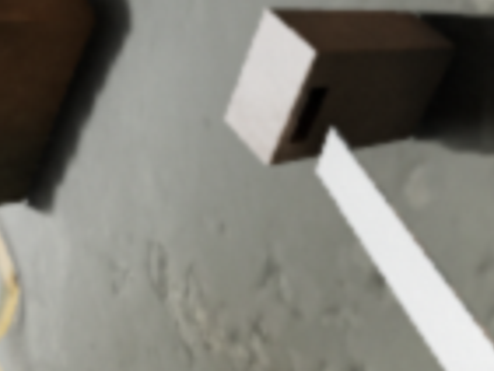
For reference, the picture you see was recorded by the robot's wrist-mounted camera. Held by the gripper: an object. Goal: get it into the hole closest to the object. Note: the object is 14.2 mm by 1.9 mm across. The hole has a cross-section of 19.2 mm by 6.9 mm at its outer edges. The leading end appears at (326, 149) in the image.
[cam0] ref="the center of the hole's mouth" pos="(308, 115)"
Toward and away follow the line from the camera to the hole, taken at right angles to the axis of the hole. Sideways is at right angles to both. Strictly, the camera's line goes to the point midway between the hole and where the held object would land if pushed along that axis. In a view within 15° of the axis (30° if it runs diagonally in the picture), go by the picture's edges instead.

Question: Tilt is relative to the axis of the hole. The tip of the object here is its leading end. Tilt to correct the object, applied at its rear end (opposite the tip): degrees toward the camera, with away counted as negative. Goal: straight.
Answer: -24°
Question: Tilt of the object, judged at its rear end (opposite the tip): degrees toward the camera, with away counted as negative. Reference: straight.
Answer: 24°
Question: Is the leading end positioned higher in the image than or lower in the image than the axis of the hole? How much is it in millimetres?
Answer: 3.4 mm lower
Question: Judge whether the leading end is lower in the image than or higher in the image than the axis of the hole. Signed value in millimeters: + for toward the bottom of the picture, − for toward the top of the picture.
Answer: +3.4
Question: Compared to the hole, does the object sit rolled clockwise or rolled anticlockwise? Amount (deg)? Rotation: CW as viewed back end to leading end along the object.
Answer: Hard to tell from this view: probably between 11° clockwise and 18° anticlockwise. I'd look again from closer, or from another side.
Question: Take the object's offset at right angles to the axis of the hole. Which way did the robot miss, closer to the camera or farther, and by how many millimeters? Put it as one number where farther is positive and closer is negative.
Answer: +5.7 mm
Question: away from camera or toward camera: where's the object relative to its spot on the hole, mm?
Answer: away from camera, 5.7 mm
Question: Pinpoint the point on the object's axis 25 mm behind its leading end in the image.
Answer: (360, 198)
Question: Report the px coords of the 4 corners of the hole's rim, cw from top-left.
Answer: (312, 87), (329, 85), (305, 141), (287, 143)
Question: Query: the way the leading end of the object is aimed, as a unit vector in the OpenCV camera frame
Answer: [-0.38, -0.47, 0.80]
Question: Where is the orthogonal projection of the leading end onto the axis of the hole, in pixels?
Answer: (327, 133)
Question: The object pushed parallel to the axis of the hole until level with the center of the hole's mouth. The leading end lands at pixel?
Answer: (307, 131)
